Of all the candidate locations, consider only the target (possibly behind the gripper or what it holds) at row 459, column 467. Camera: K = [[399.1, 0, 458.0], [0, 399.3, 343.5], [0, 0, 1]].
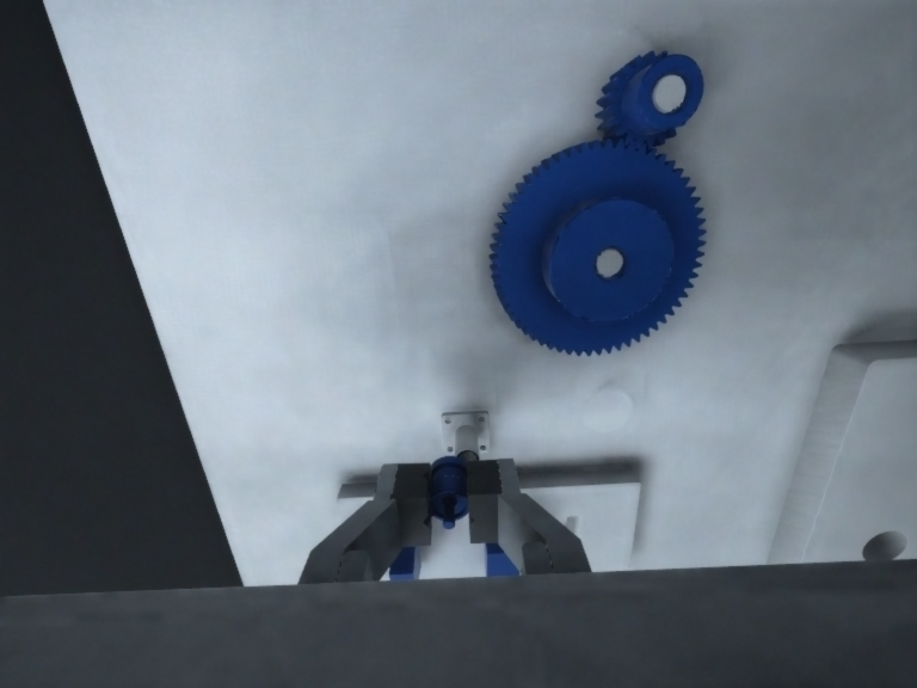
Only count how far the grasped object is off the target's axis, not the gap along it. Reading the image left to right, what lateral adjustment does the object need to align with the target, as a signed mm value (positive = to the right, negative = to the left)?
+5.9 mm

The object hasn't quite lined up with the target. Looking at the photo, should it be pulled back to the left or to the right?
It should be pulled back to the right.

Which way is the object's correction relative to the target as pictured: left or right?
Right

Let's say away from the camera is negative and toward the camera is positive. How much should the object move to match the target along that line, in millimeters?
+1.3 mm
